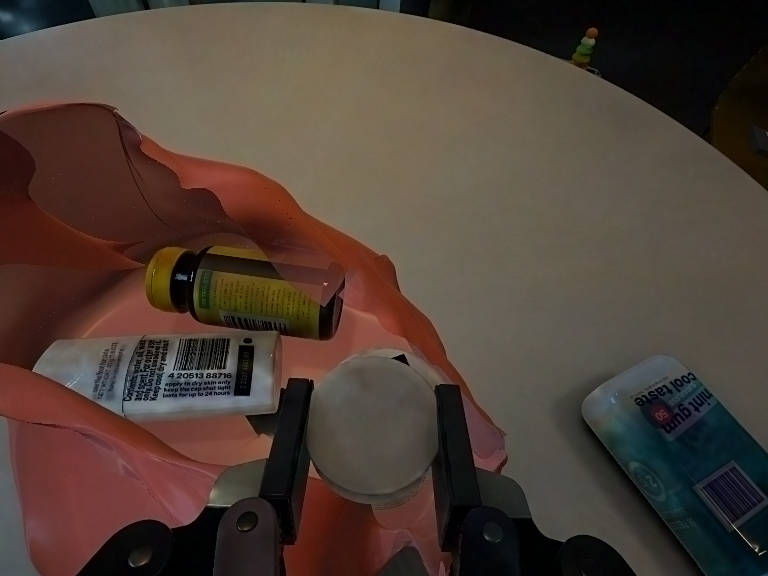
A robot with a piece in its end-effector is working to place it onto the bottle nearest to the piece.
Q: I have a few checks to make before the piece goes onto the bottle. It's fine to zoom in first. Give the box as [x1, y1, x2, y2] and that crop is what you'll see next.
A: [200, 226, 550, 576]
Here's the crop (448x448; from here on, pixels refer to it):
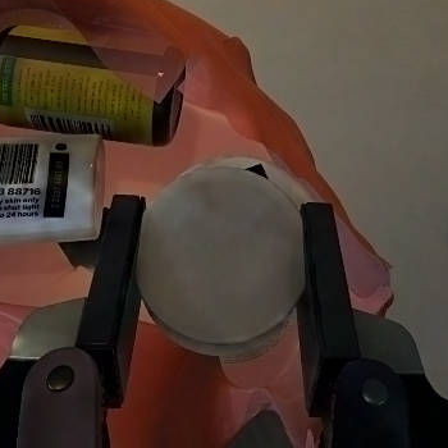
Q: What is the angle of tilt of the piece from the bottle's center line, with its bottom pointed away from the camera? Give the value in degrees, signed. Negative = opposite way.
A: -1
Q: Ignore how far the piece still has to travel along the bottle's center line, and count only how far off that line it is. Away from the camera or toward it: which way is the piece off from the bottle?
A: toward
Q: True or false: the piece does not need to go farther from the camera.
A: False
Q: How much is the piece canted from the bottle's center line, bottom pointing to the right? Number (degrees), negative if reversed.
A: +1
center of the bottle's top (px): (242, 207)
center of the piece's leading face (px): (221, 264)
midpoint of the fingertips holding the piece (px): (222, 224)
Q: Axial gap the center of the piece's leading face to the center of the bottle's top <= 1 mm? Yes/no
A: no
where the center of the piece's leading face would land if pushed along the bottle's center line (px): (219, 278)
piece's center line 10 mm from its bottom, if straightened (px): (222, 251)
